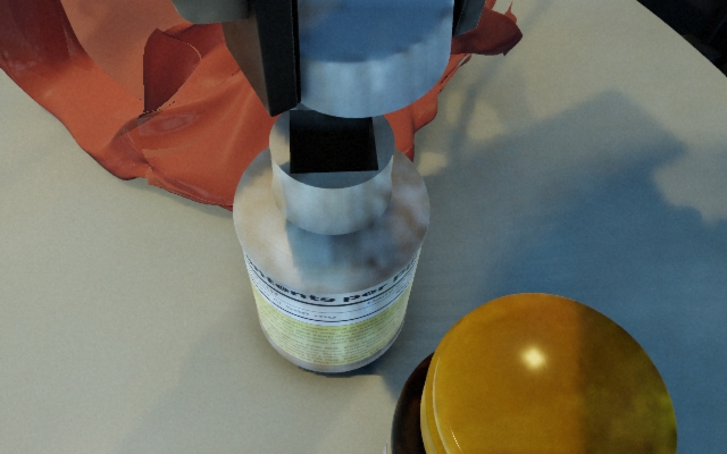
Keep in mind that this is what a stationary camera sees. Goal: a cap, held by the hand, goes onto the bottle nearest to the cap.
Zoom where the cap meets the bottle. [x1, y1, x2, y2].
[180, 0, 530, 350]
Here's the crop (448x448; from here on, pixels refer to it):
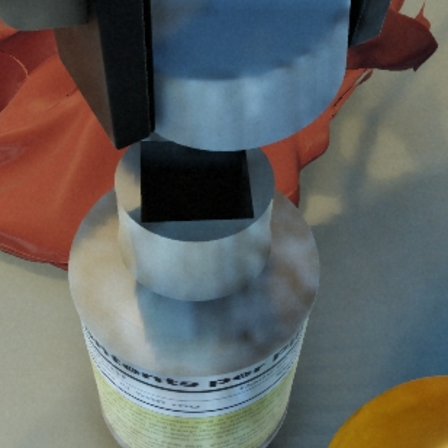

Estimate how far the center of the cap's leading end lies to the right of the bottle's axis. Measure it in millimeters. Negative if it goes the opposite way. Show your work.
Lower end at [232, 61], bottle at [195, 178]
Gap along the axis ≈ 21.7 mm
Pushed straight on, it lands at [227, 151]
Its miss has a component of 31.7 px to the right
Scale that way ≈ 5.09 px/mm
Offset = 31.7 / 5.09 = 6.2 mm
So: 6.2

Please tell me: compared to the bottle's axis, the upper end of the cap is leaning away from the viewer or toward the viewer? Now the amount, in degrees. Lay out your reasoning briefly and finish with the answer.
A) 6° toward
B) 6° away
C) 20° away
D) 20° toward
Lower end at [232, 61]
10 mm back along its center line: [226, 15]
If it were straight, that would be at [235, 10]
The difference has a component of 4.0 px toward the viewer
At about 3.77 px/mm, that's 4.0 / 3.77 = 1.1 mm
Its upper end leans asin(1.1 / 10) = 6° that way, so its lower end points away from the viewer
So: A

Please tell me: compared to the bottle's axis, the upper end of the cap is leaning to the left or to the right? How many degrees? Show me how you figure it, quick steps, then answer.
Lower end at [232, 61]
10 mm back along its center line: [226, 15]
If it were straight, that would be at [235, 10]
The difference has a component of 8.1 px to the left
At about 6.15 px/mm, that's 8.1 / 6.15 = 1.3 mm
Its upper end leans asin(1.3 / 10) = 7° that way, so its lower end points to the right
So: 7° left

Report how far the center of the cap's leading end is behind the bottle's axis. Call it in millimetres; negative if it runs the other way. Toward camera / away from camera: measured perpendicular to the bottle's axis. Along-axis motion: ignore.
7.7

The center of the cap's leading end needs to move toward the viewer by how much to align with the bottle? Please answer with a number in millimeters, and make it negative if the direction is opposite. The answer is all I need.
7.7

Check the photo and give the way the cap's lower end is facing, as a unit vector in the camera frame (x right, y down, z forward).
[0.09, 0.47, 0.88]
